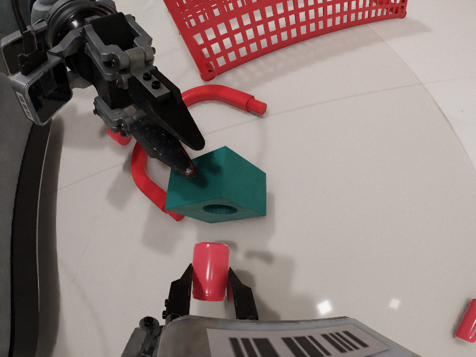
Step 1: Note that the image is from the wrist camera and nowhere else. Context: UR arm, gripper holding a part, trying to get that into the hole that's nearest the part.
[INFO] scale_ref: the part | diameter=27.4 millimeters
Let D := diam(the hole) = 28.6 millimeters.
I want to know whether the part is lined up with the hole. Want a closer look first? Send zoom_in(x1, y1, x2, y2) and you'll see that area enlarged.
zoom_in(160, 160, 300, 300)
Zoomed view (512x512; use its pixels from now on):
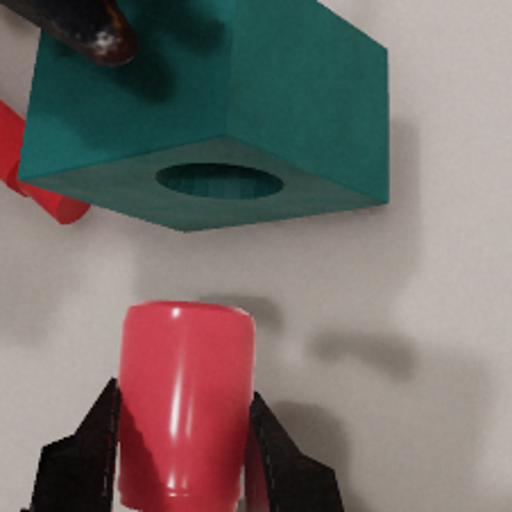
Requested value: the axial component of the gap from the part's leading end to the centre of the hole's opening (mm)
28.5 mm
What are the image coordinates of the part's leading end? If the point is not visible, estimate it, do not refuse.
[190, 305]
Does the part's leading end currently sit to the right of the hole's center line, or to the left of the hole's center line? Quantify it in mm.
Left, 4.3 mm
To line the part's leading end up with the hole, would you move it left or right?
Right
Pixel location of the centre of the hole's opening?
[219, 182]
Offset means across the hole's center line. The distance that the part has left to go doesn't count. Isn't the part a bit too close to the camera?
Yes
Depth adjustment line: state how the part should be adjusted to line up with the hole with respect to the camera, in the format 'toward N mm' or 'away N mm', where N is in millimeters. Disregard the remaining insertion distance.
away 5.5 mm
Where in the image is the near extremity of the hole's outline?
[221, 163]
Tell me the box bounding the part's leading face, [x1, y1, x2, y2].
[127, 298, 254, 312]
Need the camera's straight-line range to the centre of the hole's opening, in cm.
18.5 cm
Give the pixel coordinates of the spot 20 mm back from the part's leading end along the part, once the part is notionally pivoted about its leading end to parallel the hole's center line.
[184, 402]
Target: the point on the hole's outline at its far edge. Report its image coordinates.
[217, 198]
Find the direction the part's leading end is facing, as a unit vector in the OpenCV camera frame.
[0.05, -0.93, 0.36]
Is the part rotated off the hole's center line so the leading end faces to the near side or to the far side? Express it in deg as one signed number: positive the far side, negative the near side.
-3
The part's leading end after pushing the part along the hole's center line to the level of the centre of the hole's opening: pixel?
[200, 174]
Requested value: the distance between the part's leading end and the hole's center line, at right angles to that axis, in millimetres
7.0 mm
